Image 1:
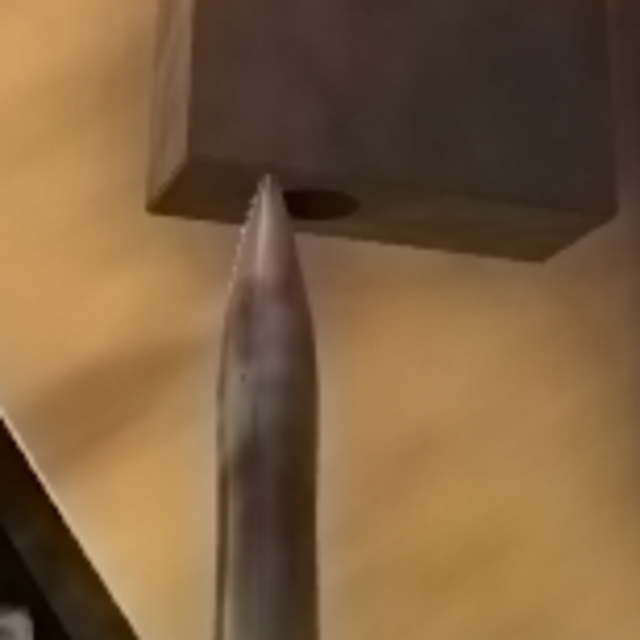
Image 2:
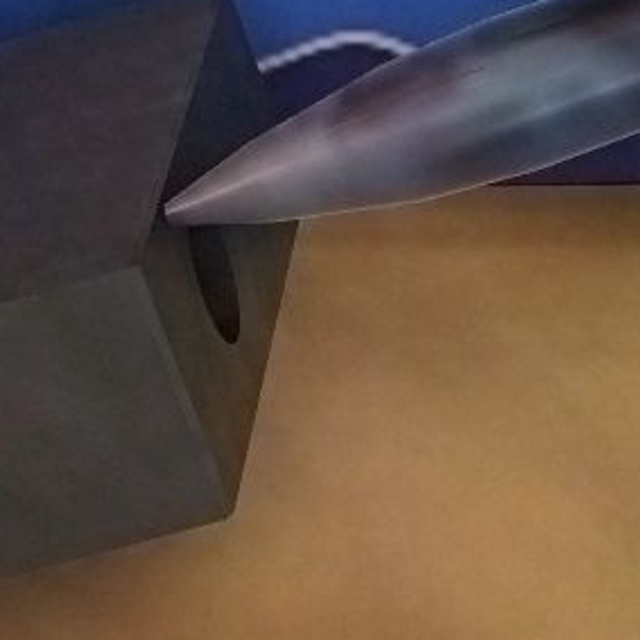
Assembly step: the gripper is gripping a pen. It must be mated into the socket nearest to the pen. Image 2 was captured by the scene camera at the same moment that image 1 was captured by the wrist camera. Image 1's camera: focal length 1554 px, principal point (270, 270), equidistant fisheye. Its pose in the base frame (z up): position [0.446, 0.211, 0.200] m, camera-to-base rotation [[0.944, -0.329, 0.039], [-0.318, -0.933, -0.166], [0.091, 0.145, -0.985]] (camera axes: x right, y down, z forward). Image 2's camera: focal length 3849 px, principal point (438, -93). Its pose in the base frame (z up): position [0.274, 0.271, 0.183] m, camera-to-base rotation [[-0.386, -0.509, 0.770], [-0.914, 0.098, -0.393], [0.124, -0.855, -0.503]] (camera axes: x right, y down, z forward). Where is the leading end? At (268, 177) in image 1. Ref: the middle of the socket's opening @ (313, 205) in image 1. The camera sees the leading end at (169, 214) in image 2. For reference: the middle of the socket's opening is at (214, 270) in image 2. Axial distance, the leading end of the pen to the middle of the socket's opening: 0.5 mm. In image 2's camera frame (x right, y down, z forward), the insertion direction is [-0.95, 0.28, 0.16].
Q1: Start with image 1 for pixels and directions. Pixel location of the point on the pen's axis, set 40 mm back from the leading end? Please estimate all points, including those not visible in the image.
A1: (266, 570)
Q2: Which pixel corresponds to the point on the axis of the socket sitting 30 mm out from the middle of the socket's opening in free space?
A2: (309, 482)
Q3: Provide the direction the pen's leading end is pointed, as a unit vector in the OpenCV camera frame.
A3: [0.00, -0.93, 0.36]
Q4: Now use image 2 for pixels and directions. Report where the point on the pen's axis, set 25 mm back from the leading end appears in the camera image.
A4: (542, 83)
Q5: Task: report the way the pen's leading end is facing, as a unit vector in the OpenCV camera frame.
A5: [-0.93, 0.33, 0.18]
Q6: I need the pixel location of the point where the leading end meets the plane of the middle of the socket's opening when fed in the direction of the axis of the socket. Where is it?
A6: (160, 217)
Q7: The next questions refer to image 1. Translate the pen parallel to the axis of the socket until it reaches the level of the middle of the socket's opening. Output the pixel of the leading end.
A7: (268, 172)
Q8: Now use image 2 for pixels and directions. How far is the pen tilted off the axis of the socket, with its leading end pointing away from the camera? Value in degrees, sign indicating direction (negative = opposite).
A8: +1
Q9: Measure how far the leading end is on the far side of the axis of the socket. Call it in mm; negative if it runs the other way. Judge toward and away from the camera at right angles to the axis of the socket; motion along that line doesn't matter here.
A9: -9.7
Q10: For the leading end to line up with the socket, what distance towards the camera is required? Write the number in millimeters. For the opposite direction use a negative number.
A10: -9.7
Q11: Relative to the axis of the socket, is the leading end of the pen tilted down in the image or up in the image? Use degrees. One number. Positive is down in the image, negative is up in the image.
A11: +4
